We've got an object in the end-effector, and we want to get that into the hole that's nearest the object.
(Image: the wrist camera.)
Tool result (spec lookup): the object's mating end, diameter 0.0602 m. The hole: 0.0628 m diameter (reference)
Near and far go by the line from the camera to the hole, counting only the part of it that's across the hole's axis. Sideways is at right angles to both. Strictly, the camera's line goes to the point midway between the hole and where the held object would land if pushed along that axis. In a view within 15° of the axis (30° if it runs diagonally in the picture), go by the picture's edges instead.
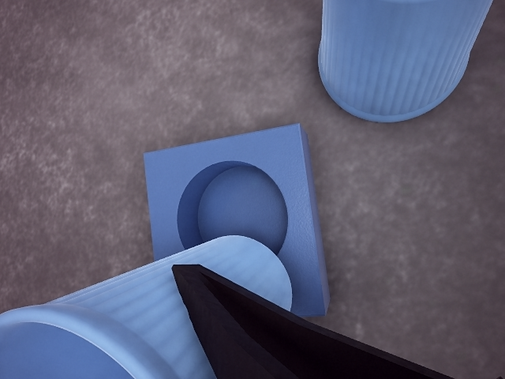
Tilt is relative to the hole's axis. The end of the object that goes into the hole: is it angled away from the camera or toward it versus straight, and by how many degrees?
Toward the camera, 9°

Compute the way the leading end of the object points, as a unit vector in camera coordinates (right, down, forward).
[0.36, -0.16, 0.92]

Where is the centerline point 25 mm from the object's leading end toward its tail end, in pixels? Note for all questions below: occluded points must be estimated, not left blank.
(218, 310)

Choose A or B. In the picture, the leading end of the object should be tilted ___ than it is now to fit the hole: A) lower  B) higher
A

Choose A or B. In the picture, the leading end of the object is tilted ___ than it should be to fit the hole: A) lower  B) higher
B

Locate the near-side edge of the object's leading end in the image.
(287, 271)

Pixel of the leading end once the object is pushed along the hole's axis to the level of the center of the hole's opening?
(244, 283)

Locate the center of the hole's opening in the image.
(229, 219)

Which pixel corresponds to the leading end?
(240, 286)

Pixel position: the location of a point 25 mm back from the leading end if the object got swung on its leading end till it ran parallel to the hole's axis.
(222, 299)

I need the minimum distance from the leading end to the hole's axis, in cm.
3.5
